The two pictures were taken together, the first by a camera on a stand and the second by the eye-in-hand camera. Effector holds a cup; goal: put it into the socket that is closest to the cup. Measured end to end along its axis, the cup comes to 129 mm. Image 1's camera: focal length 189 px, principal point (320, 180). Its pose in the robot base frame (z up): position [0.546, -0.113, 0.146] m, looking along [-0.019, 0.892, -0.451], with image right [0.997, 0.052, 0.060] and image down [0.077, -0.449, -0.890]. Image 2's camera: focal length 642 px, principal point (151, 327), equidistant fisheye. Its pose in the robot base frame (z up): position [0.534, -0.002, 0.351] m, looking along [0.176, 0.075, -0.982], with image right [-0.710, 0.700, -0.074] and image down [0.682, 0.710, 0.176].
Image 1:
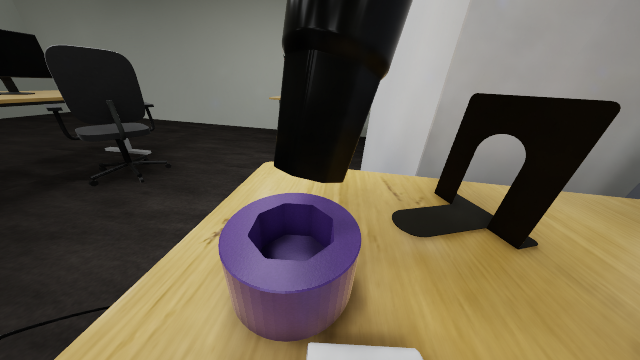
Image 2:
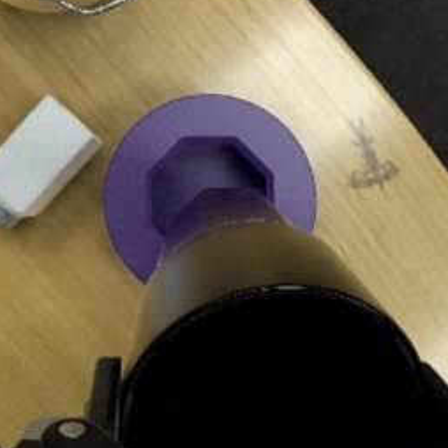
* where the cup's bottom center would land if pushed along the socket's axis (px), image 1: (307, 212)
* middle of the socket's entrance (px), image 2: (210, 200)
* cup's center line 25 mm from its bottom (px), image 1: (317, 139)
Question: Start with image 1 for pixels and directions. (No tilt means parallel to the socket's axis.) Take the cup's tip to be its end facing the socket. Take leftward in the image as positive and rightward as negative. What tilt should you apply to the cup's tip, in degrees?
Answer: -11°
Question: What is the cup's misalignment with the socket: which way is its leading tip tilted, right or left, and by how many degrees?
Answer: Left, 11 degrees
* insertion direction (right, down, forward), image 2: [0.07, -0.18, 0.98]
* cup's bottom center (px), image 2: (228, 246)
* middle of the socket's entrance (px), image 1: (293, 226)
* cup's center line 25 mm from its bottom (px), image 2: (234, 268)
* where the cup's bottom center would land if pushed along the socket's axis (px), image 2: (225, 242)
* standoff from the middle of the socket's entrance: 36.8 mm
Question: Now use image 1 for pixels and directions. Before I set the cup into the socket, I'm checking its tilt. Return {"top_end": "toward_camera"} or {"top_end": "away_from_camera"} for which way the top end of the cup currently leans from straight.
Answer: {"top_end": "away_from_camera"}
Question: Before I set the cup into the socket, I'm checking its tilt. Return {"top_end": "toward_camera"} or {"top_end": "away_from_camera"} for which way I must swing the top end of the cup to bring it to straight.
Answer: {"top_end": "toward_camera"}
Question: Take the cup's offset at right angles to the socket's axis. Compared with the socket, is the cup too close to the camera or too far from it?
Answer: Too far
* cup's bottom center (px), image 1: (309, 172)
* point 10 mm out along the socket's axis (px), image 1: (293, 215)
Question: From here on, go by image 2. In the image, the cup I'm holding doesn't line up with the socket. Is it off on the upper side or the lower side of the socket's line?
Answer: lower
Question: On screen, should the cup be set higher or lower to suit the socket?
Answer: higher
